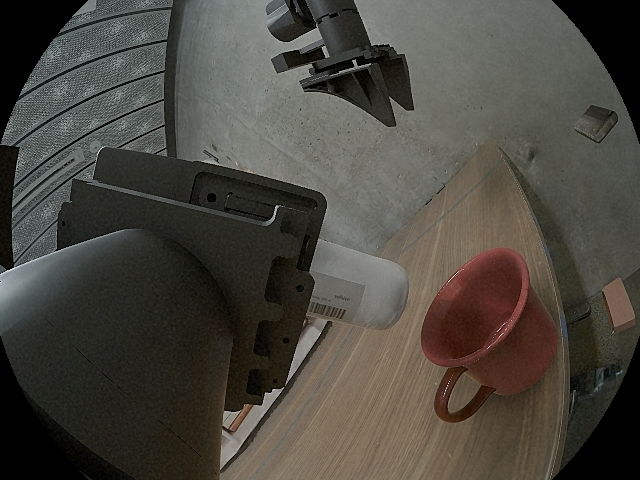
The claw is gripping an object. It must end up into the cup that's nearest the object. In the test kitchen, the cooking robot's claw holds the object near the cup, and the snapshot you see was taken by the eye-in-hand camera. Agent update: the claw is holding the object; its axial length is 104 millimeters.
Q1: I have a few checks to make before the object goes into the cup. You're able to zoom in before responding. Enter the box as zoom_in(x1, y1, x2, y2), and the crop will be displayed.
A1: zoom_in(230, 130, 580, 480)
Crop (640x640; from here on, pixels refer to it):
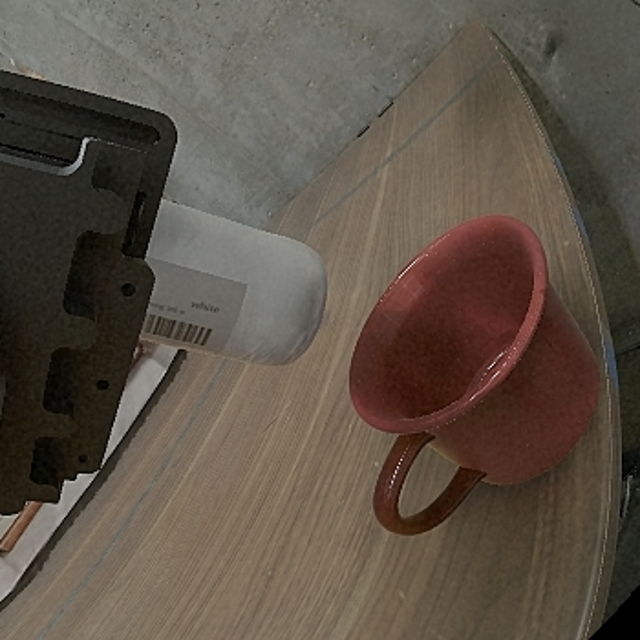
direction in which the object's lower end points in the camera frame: [0.96, 0.28, 0.00]
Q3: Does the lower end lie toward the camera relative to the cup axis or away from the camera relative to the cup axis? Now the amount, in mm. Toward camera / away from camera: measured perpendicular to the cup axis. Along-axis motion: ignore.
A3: away, 19 mm
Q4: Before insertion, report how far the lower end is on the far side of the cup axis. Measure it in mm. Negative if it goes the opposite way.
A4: 19
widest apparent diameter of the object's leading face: 107 px
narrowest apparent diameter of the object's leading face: 40 px
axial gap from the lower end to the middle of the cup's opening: 36 mm
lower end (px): (305, 309)
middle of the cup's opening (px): (436, 313)
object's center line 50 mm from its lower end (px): (181, 277)
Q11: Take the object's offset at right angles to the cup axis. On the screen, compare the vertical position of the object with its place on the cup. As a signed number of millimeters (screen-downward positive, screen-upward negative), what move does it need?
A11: -31 mm
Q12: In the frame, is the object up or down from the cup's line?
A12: It's down from the line in the frame.
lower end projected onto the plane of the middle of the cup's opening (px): (366, 358)
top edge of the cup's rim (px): (499, 220)
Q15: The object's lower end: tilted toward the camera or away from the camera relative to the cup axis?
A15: away
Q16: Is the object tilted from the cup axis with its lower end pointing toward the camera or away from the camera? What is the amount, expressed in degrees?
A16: away, 5°
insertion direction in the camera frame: [0.78, 0.62, -0.05]
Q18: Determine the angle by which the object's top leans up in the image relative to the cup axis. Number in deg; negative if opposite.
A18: -22
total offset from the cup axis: 36 mm
